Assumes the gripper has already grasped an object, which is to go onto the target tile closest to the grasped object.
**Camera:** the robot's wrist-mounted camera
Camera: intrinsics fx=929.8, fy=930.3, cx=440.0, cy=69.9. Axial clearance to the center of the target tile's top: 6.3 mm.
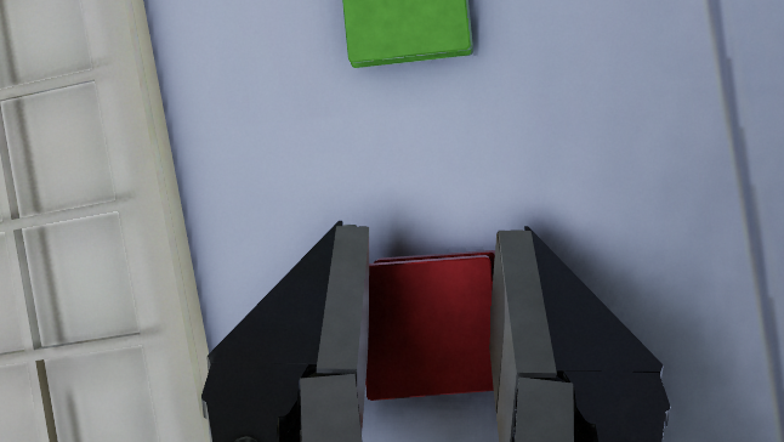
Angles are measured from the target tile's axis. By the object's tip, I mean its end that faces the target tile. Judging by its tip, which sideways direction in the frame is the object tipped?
Left
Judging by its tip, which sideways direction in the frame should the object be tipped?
Right
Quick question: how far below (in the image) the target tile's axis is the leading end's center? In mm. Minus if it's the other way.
-0.5
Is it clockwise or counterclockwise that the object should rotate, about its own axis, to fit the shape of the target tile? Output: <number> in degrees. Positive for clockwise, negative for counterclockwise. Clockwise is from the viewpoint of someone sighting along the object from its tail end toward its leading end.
-2.2
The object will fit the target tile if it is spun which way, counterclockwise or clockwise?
counterclockwise
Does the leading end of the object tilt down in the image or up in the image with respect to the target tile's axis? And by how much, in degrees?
1.6 degrees down
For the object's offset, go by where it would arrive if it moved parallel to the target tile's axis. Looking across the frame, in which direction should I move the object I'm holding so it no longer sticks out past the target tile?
To the right.
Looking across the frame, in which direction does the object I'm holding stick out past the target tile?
To the left.
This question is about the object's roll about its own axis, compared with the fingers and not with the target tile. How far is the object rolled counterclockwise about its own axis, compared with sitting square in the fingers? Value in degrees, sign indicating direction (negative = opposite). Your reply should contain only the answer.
+5.3
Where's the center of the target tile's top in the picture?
(439, 320)
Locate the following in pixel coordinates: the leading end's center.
(428, 325)
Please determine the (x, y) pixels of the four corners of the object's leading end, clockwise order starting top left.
(358, 264), (489, 254), (498, 386), (367, 396)
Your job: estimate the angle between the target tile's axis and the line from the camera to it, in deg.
19.0
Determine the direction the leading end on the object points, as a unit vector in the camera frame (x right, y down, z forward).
[-0.04, 0.05, 1.00]
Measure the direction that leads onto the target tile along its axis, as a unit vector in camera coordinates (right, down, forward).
[0.22, 0.02, 0.97]
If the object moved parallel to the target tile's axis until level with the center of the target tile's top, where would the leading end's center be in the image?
(435, 317)
